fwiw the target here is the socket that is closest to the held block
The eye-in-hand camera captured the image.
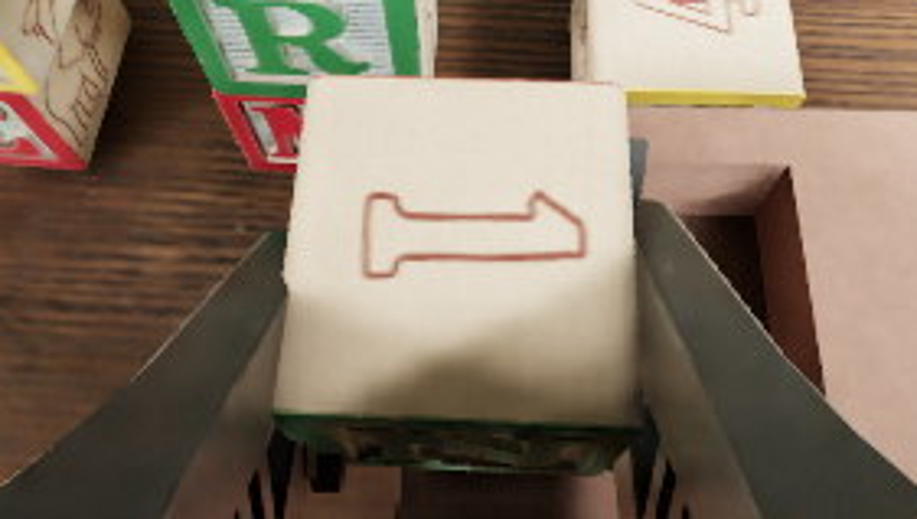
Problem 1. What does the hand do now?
Shift the held block 20 mm right and 10 mm to the far side. Then push it straight in.

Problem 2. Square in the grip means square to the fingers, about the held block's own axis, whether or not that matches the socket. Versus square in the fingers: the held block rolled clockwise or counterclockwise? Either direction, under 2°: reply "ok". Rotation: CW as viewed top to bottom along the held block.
Clockwise
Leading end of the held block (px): [462, 323]
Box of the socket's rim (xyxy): [503, 159, 839, 479]
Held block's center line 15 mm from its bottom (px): [461, 284]
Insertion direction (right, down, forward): [0.04, 0.50, 0.86]
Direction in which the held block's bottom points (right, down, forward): [0.03, 0.50, 0.87]
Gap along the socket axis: 4 mm
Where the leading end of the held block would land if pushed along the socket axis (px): [463, 332]
